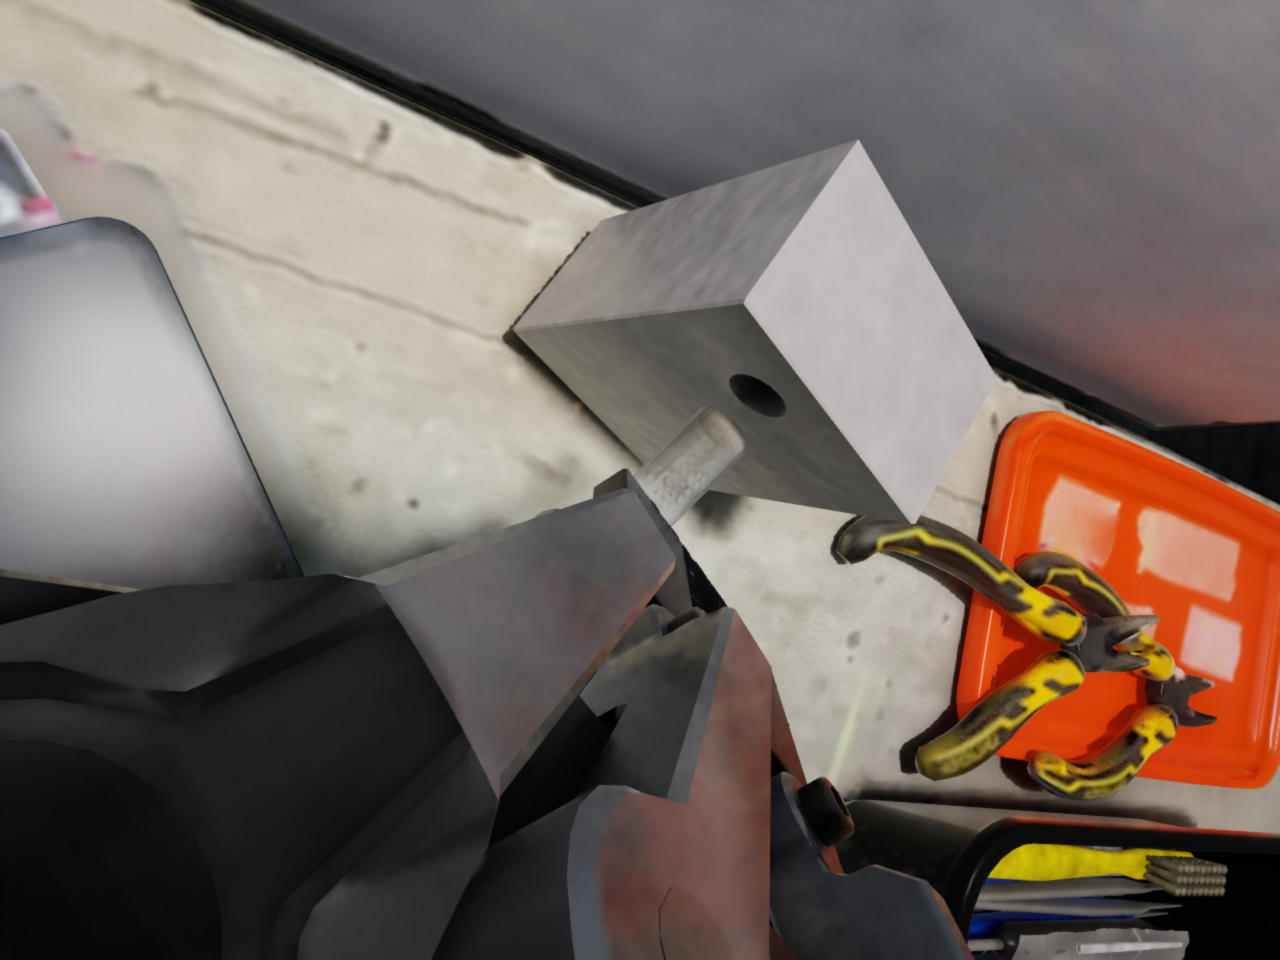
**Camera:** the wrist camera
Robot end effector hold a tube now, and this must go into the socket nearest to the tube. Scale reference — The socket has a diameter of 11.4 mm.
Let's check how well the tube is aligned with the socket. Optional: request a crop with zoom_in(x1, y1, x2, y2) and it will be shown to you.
zoom_in(570, 310, 830, 570)
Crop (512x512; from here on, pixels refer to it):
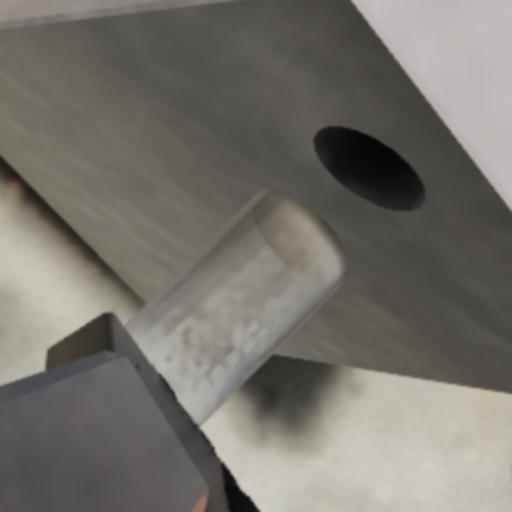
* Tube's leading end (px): (299, 238)
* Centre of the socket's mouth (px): (369, 169)
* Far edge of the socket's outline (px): (353, 192)
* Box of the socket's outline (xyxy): [313, 126, 425, 211]
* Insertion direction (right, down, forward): [0.55, -0.78, 0.29]
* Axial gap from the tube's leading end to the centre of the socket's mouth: 9.4 mm
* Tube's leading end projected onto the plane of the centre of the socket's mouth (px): (354, 157)
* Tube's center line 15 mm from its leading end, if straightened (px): (207, 374)
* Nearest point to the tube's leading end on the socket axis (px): (314, 250)
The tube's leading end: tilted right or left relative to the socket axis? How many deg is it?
Right, 9.5°
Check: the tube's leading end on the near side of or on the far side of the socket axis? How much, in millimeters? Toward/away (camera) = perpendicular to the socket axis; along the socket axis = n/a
Near side, 0.4 mm
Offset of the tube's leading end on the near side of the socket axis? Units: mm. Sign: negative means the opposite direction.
+0.4
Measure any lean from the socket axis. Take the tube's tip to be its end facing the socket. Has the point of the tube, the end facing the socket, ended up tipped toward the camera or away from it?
Away from it
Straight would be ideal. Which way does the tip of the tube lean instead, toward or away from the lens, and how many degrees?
Away from the lens, 6.3°
